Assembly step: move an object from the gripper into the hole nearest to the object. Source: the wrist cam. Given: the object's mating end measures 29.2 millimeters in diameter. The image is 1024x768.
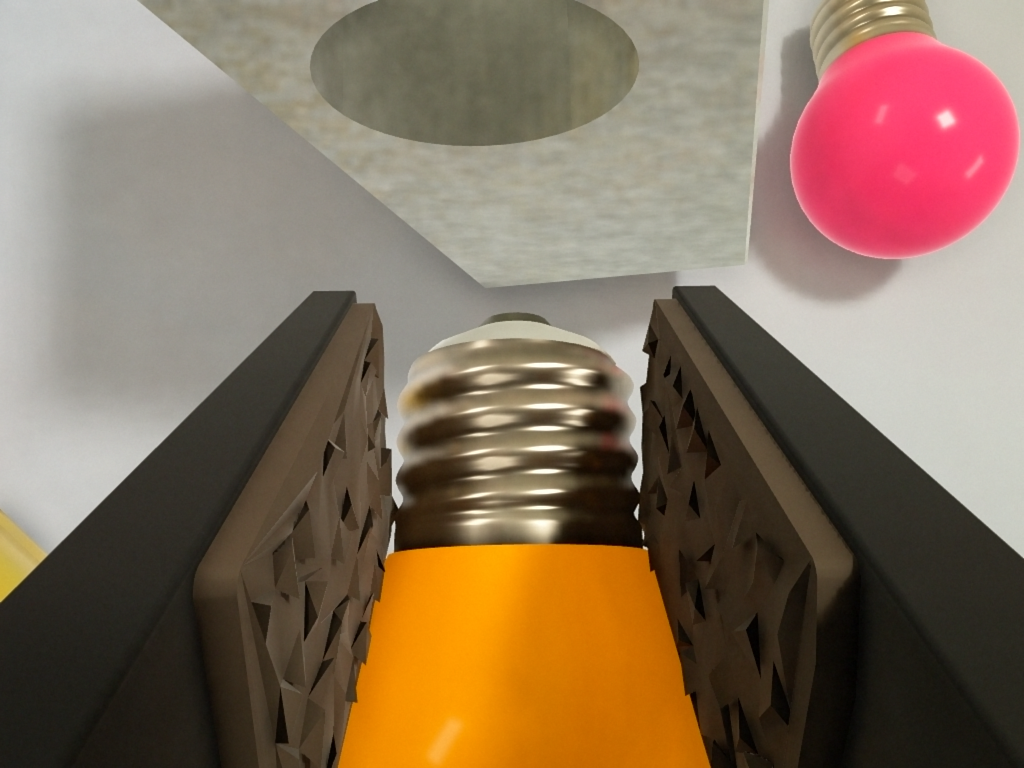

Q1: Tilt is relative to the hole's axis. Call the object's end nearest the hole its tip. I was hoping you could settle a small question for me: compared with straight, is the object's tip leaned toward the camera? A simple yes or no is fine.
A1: No
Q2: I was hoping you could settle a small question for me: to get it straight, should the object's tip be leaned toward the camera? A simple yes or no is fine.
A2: Yes
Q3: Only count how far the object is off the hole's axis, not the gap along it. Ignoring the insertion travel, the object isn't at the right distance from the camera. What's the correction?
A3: Bring it closer to the camera.
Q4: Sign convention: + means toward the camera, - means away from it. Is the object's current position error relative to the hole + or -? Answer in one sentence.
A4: The error is -.
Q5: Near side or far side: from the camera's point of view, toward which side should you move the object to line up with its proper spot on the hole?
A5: Near side
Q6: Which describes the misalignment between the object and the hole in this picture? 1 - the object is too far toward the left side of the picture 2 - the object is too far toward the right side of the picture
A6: 2
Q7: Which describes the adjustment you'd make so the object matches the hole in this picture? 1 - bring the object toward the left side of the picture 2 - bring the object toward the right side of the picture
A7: 1
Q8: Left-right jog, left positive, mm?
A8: 3.4 mm
